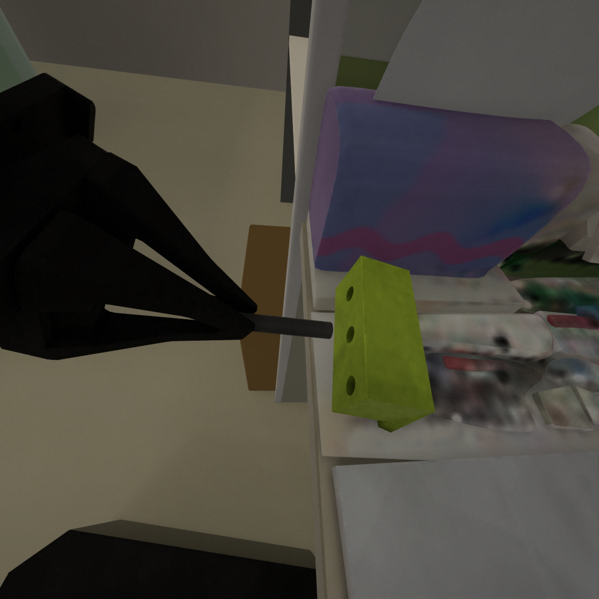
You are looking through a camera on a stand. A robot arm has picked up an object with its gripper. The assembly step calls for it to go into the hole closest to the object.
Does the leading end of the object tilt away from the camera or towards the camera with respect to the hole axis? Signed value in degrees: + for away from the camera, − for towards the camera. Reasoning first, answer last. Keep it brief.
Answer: If it were straight, the object would be seen about 70° from end-on
It's seen about 73° from end-on
Its tail end leans 73 - 70 = 3° away from the camera, so its leading end points towards the camera
=> -3
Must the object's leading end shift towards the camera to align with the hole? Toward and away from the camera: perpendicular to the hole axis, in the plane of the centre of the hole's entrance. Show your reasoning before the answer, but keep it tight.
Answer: Leading end at (330, 330), hole at (350, 334)
Gap along the axis ≈ 13.2 mm
Pushed straight in, it lands at (353, 336)
Its miss has a component of 3.4 px towards the camera
Scale that way ≈ 0.76 px/mm
Offset = 3.4 / 0.76 = 4.5 mm
=> no
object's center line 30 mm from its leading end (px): (275, 324)
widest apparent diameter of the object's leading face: 17 px
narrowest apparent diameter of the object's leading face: 5 px
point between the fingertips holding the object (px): (250, 322)
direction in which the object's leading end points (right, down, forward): [0.98, 0.12, 0.16]
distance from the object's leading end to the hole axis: 4.5 mm
